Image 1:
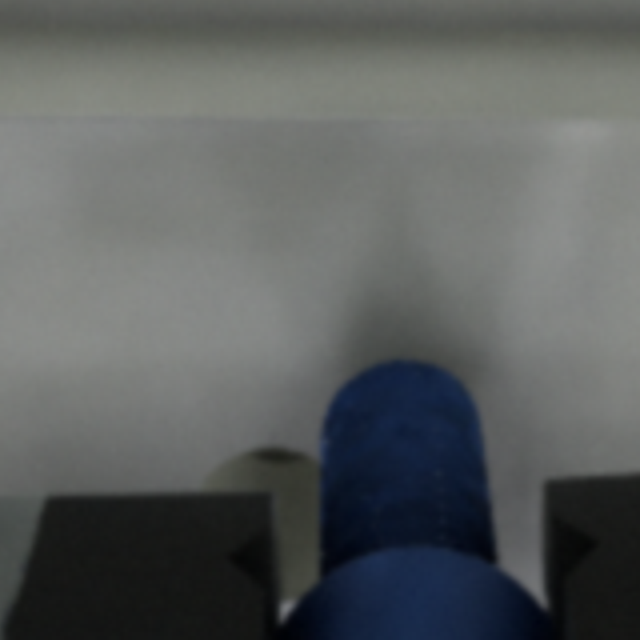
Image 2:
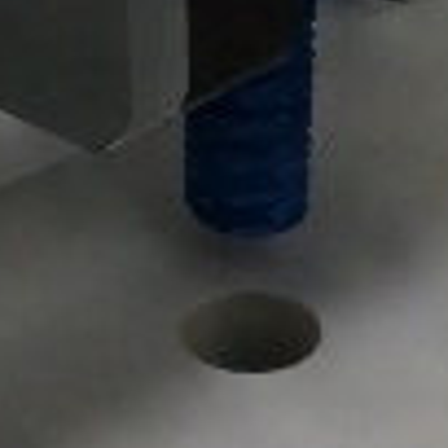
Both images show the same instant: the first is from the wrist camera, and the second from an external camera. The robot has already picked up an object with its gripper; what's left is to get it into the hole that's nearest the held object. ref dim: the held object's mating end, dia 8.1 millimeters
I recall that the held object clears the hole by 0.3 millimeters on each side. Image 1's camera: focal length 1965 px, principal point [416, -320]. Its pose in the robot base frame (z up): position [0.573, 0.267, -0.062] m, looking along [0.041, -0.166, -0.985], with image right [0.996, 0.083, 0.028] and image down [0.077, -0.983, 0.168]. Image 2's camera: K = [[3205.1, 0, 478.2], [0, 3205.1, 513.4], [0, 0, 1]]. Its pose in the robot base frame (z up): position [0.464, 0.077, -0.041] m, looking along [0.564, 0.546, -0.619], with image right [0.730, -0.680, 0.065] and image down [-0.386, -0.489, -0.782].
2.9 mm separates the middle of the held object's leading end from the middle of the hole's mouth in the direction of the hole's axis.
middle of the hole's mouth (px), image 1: [272, 527]
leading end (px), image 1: [401, 428]
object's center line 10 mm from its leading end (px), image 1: [407, 542]
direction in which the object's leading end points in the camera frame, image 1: [-0.04, -0.16, 0.99]
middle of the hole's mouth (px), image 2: [249, 329]
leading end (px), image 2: [246, 203]
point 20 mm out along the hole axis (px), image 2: [257, 56]
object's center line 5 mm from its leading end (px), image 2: [247, 138]
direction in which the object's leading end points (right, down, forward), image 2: [-0.06, 0.79, 0.61]
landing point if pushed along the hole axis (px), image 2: [245, 241]
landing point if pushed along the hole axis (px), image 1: [399, 398]

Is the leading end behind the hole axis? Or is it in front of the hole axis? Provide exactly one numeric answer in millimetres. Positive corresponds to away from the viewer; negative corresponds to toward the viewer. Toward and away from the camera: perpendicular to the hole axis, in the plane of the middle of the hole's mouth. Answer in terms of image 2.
10.1

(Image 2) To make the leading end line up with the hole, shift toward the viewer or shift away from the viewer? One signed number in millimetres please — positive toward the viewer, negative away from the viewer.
10.1

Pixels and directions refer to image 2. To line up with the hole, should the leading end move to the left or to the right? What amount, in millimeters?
0.4 mm right

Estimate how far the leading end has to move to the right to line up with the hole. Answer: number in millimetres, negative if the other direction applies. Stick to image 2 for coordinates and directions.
0.4

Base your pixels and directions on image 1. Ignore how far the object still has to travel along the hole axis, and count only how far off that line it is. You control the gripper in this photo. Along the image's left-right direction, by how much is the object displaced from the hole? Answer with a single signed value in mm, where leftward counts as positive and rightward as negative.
-6.7 mm
